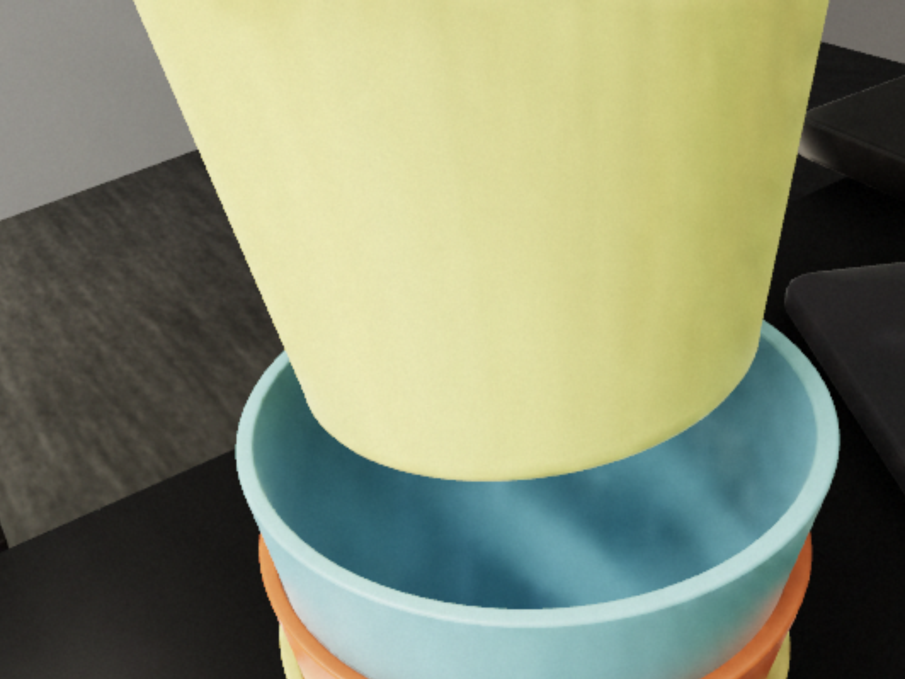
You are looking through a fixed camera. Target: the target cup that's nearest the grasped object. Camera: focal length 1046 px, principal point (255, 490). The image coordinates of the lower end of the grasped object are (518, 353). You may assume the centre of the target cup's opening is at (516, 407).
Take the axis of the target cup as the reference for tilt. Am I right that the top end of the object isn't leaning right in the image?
Yes
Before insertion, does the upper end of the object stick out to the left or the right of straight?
left
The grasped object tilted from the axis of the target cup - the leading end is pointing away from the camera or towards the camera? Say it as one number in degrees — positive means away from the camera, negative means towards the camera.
-2
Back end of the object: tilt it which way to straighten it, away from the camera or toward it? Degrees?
Toward the camera, 2°
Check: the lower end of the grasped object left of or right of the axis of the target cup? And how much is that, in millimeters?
0.4 mm right
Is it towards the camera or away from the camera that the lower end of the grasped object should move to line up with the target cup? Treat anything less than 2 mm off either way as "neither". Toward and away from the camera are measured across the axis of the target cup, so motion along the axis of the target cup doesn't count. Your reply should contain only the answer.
Towards
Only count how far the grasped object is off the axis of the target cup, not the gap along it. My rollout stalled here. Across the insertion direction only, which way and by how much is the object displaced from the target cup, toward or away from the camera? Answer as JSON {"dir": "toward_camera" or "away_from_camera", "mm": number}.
{"dir": "away_from_camera", "mm": 3.1}
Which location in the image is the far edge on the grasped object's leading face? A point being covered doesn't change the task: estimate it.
(518, 253)
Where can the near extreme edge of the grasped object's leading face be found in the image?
(519, 488)
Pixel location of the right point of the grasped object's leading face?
(752, 326)
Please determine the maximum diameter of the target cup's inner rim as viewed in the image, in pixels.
564
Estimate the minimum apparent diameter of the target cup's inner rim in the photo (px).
337
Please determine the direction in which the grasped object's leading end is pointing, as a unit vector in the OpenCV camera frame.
[0.25, 0.77, 0.59]
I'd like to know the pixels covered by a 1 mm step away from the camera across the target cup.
4.5
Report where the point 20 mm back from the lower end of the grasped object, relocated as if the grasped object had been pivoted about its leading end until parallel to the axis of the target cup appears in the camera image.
(517, 216)
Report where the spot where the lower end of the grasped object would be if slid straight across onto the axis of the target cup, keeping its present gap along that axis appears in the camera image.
(516, 366)
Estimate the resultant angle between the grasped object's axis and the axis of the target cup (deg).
5
